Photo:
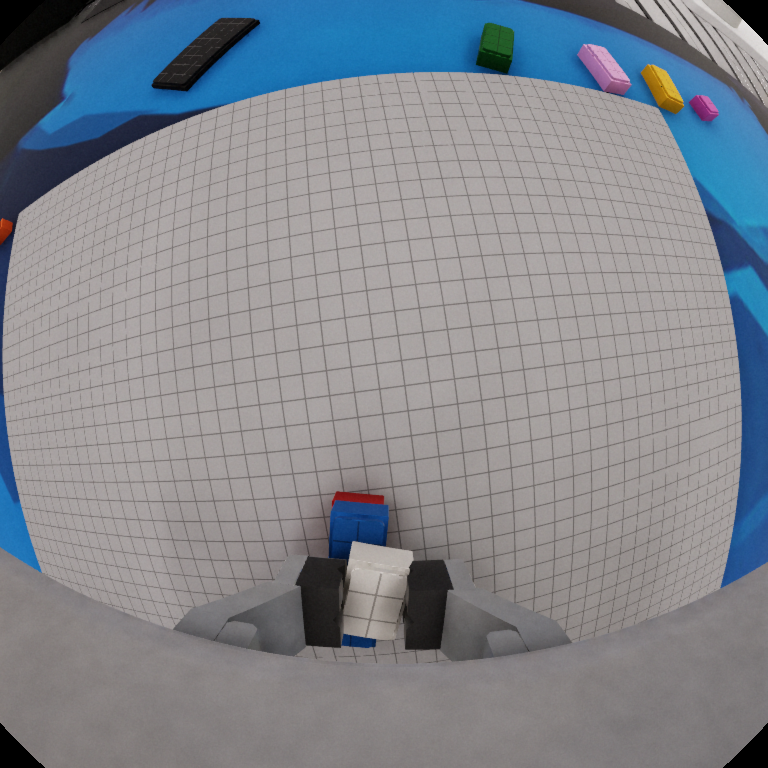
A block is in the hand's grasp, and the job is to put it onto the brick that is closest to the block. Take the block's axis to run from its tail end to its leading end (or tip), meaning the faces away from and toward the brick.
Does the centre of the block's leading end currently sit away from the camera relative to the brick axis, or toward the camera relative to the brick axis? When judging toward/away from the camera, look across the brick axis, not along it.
Toward
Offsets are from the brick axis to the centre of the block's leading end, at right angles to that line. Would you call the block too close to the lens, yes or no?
Yes
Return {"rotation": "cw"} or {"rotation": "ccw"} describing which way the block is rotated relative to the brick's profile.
{"rotation": "cw"}
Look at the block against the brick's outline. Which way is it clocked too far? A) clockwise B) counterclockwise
A
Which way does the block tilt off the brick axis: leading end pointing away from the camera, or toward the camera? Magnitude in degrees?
Toward, 1 degree
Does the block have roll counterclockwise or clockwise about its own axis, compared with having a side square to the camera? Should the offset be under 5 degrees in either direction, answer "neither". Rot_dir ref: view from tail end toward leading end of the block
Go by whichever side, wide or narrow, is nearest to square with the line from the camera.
Clockwise
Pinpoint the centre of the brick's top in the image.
[353, 591]
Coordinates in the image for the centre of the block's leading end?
[374, 582]
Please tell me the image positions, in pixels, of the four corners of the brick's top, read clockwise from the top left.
[332, 517], [385, 522], [372, 649], [327, 644]
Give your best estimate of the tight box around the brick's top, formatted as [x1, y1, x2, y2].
[327, 517, 385, 649]
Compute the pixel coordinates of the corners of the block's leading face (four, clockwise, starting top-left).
[352, 540], [412, 551], [394, 619], [339, 610]
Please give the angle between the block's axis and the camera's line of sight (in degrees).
33 degrees
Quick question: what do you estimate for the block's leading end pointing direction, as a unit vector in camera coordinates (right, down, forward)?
[0.00, -0.02, 1.00]
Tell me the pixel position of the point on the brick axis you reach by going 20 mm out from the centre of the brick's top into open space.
[346, 634]
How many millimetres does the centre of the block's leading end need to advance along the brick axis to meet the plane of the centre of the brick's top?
3 mm
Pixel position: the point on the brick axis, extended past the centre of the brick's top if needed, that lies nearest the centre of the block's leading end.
[352, 597]
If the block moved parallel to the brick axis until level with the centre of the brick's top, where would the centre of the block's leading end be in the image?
[374, 577]
